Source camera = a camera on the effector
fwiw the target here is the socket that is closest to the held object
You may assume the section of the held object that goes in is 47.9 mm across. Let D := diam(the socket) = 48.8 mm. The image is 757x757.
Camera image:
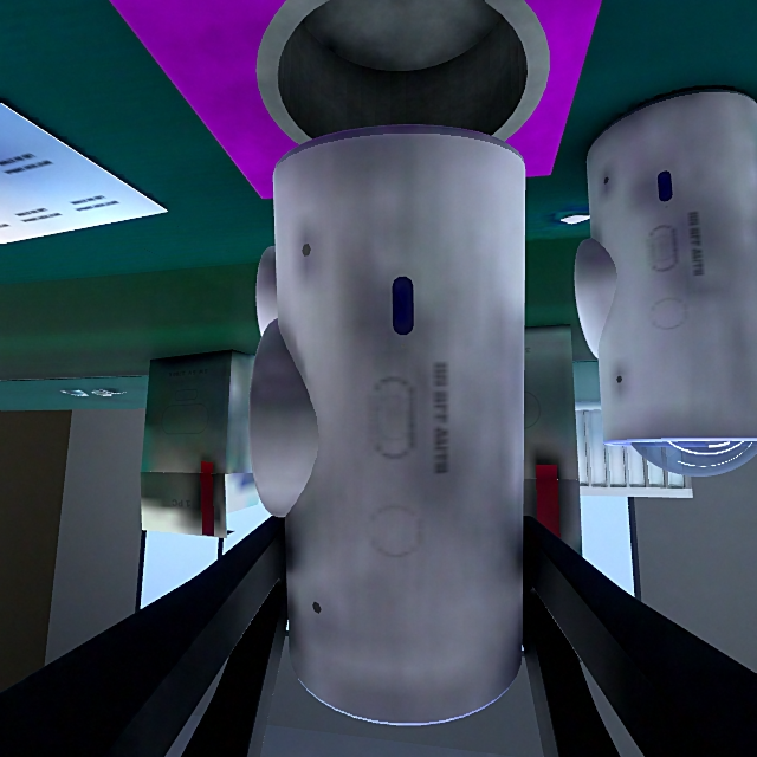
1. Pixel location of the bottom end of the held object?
(397, 172)
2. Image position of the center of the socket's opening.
(401, 94)
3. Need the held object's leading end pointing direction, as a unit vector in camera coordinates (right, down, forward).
[-0.02, -1.00, -0.08]
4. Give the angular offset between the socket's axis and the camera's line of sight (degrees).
51.3°
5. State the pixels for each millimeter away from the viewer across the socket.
3.6
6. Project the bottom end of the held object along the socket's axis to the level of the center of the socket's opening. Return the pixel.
(397, 94)
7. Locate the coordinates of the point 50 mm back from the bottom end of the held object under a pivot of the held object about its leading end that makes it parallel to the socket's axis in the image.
(397, 428)
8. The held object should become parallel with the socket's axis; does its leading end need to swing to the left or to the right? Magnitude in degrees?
right, 0.9°
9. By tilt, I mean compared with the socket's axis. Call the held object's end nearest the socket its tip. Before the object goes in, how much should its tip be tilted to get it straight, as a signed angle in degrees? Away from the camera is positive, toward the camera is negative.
+14.4°
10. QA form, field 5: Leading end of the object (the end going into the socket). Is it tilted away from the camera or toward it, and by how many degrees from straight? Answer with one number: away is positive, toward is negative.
-14.4°
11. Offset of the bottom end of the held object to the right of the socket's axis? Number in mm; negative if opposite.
-0.6
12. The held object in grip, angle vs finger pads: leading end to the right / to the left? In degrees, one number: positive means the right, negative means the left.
-2.0
